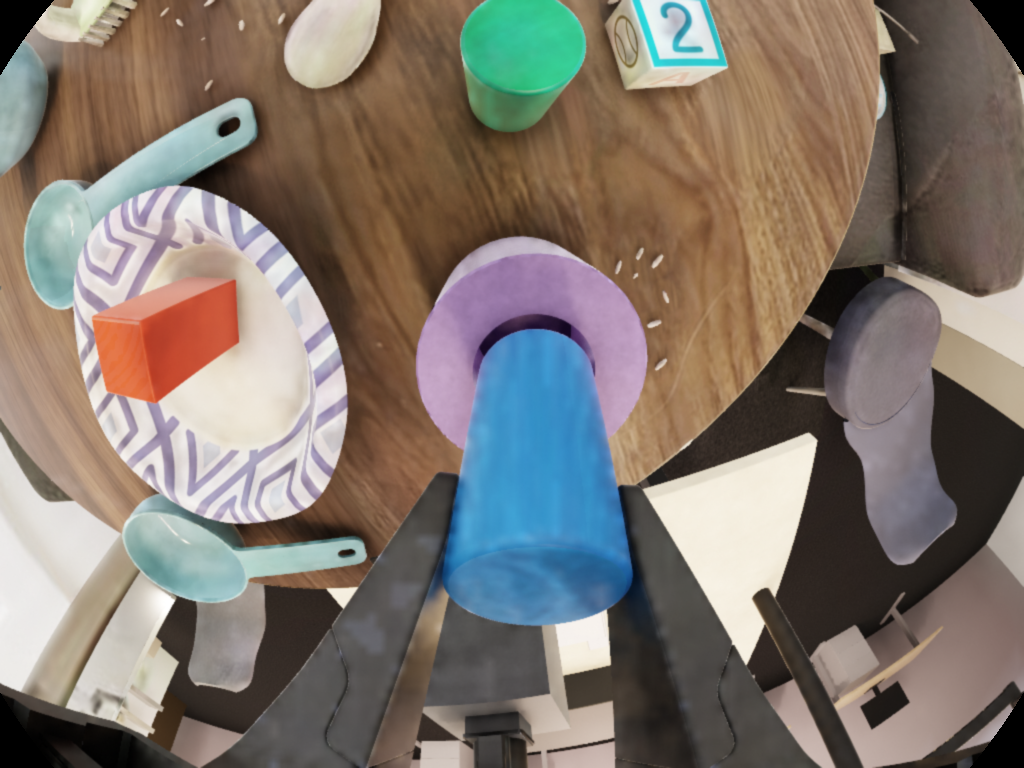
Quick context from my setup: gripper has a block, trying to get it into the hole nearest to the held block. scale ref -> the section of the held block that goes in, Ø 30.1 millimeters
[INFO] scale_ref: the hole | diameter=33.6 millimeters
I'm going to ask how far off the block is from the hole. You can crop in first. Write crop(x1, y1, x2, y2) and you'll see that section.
crop(310, 310, 750, 750)
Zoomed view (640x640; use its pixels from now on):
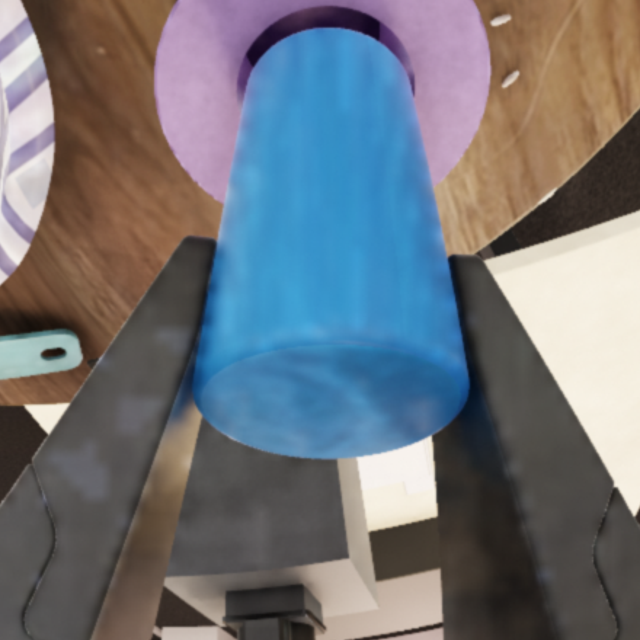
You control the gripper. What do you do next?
Tilt the block's tail end 7 degrees to the right and 8 degrees toward the viewer, pivoting on its leading end. Then slide it straight in.
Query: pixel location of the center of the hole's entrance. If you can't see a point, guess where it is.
(327,92)
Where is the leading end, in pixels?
(328,99)
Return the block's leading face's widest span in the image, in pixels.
165
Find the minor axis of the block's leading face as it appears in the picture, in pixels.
137
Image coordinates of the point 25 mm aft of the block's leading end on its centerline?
(331,193)
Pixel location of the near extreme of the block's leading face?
(308,26)
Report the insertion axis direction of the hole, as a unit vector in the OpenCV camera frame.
[-0.05, -0.42, 0.91]
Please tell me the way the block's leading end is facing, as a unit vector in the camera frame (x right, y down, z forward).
[0.03, -0.57, 0.82]
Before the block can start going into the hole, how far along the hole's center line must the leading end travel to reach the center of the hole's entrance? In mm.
4.1 mm
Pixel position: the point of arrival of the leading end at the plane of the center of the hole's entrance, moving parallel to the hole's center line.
(326,90)
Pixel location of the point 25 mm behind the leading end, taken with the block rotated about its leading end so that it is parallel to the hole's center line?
(347,170)
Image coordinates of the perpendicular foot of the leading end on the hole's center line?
(329,101)
